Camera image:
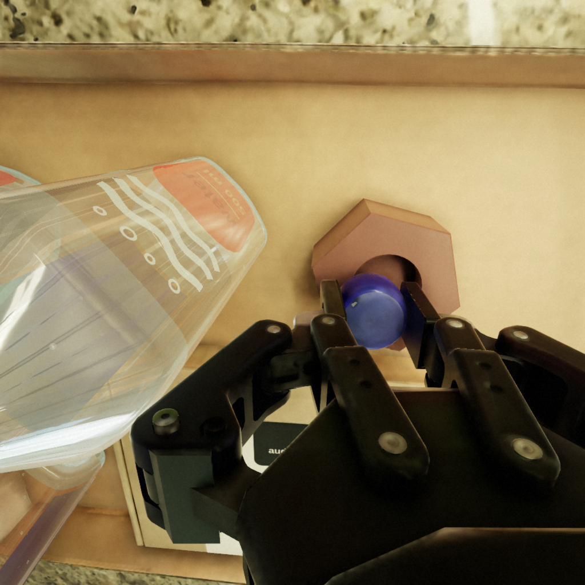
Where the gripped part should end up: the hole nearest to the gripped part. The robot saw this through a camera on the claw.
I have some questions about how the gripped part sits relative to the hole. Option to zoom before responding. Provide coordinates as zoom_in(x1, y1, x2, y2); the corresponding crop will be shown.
zoom_in(270, 160, 470, 360)
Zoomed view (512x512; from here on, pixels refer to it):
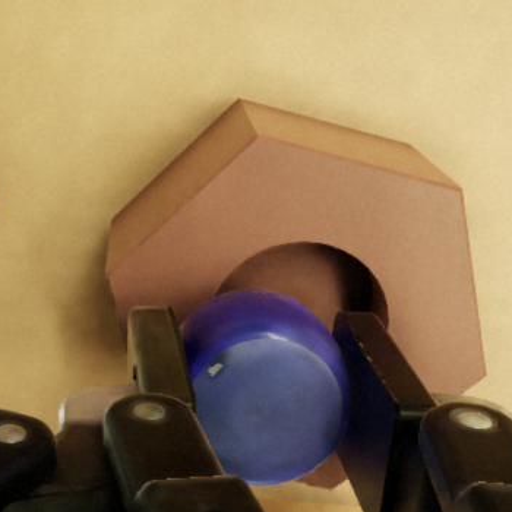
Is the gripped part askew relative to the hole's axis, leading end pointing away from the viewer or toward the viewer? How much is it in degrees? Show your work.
Leading end at [248, 365]
20 mm back along its center line: [262, 407]
If it were straight, that would be at [260, 417]
The difference has a component of 8.9 px toward the viewer
At about 5.49 px/mm, that's 8.9 / 5.49 = 1.6 mm
Its rear end leans asin(1.6 / 20) = 5° that way, so its leading end points away from the viewer
So: away, 5°
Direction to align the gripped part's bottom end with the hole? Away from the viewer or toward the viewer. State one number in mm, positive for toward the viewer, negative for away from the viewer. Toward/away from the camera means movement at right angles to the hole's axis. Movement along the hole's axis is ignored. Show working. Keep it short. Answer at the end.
Leading end at [248, 365], hole at [297, 326]
Gap along the axis ≈ 1.7 mm
Pushed straight in, it lands at [247, 361]
Its miss has a component of 20.1 px away from the viewer
Scale that way ≈ 5.03 px/mm
Offset = 20.1 / 5.03 = 4.0 mm
So: +4.0
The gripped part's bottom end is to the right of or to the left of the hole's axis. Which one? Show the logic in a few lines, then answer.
Leading end at [248, 365], hole at [297, 326]
Gap along the axis ≈ 1.7 mm
Pushed straight in, it lands at [247, 361]
Its miss has a component of 56.8 px to the left
Scale that way ≈ 5.65 px/mm
Offset = 56.8 / 5.65 = 10.1 mm
So: left
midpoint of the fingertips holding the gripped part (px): [247, 355]
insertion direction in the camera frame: [0.09, -0.40, 0.91]
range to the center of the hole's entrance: 17.8 cm
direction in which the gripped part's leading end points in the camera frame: [0.08, -0.31, 0.95]
